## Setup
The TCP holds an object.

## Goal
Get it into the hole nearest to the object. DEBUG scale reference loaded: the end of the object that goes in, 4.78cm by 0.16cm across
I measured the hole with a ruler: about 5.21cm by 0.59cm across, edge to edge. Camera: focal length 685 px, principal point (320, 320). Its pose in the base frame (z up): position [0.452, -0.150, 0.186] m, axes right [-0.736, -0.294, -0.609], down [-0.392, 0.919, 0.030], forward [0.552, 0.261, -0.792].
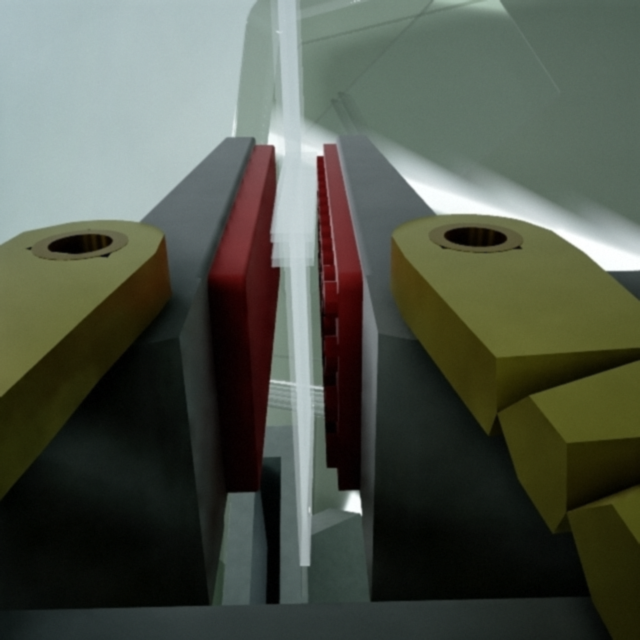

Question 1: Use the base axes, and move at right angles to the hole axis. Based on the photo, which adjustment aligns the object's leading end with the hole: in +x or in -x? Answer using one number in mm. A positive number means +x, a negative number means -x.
5.0

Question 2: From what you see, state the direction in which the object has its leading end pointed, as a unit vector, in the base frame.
[-0.13, 0.93, -0.34]

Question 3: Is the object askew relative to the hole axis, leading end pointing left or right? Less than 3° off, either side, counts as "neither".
neither

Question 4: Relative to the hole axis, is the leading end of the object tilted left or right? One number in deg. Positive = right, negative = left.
-1

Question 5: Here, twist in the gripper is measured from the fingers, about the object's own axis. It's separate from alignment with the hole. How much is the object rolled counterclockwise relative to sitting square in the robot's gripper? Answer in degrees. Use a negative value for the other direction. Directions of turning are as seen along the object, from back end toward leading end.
-1

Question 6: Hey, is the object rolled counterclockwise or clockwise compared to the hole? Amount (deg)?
2° clockwise

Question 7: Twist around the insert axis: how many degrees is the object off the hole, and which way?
2°, clockwise

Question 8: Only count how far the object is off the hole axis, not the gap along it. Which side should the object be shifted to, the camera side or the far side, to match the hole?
The camera side, 2.0 mm.

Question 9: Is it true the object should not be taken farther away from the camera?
Yes

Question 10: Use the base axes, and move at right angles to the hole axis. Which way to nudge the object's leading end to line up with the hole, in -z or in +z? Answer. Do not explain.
+z

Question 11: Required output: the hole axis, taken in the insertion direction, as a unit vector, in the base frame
[0.00, 0.88, -0.47]

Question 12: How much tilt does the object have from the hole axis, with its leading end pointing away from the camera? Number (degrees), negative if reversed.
-11

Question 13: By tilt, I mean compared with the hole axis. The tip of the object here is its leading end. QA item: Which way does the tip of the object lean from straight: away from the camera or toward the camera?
The tip leans 11° toward the camera.

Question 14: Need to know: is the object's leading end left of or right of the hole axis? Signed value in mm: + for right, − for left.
9.9

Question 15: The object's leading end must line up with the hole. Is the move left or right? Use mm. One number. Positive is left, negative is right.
9.9

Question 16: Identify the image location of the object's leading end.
(308, 476)

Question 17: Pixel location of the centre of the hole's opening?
(265, 552)

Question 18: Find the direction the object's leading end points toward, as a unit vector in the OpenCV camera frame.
[0.03, 0.90, 0.44]

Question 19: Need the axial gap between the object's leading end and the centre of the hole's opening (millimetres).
20.1

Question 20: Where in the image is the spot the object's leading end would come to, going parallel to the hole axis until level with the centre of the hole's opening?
(312, 538)

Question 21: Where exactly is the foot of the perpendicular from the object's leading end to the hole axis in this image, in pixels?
(257, 490)
